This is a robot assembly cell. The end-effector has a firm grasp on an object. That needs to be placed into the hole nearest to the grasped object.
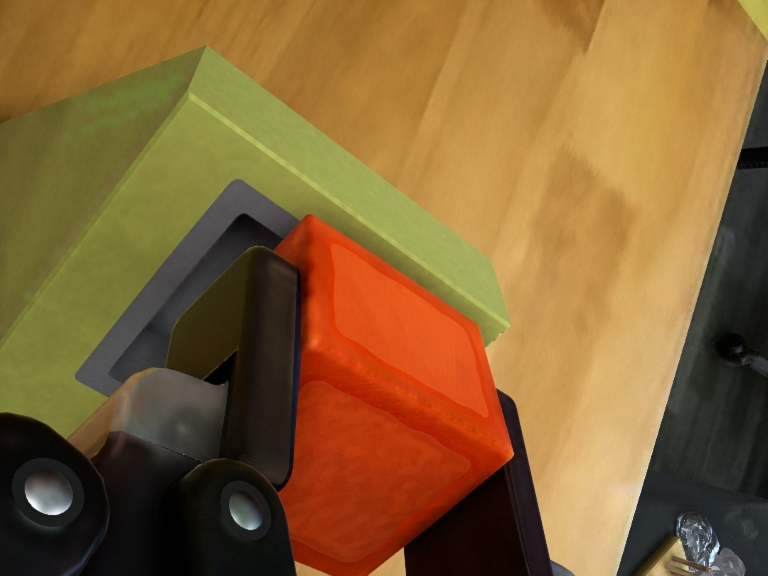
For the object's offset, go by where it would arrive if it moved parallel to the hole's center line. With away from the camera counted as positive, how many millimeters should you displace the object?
9.6 mm
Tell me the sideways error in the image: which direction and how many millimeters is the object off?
Right, 9.6 mm
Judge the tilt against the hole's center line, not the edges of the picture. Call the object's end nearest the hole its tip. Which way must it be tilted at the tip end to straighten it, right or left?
right
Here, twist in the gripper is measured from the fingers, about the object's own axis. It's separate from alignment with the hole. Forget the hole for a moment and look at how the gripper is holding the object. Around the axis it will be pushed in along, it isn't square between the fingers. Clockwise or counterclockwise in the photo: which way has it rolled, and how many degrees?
counterclockwise, 1.5 degrees
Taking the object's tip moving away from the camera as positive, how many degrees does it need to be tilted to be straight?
6.1°
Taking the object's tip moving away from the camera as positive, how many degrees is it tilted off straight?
-6.1°
